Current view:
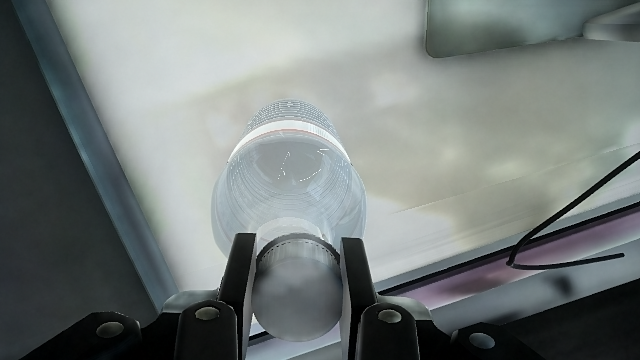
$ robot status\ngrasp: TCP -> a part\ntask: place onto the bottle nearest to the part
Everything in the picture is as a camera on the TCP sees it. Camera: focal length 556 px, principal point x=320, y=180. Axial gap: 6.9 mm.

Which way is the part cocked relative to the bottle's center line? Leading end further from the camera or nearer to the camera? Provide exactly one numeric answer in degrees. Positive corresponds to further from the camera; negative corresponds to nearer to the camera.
-1
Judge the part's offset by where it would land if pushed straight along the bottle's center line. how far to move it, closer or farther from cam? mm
closer, 2 mm
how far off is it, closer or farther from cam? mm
farther, 2 mm
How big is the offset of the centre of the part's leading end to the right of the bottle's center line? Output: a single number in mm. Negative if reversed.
3
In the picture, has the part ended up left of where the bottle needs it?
No
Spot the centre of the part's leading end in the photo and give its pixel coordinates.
x=298, y=275
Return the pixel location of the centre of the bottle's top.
x=288, y=259
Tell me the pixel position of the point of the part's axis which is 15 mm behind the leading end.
x=298, y=299
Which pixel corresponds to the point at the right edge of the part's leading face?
x=345, y=275
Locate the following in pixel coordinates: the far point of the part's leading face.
x=298, y=317
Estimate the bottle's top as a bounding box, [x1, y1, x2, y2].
[252, 224, 324, 292]
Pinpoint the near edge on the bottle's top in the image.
x=288, y=224
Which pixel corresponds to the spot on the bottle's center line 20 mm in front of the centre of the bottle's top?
x=288, y=287
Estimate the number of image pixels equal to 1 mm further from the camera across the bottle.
3.1
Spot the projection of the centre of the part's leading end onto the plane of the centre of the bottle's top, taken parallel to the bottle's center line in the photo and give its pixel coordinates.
x=298, y=266
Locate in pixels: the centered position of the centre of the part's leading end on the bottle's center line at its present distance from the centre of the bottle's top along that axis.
x=288, y=268
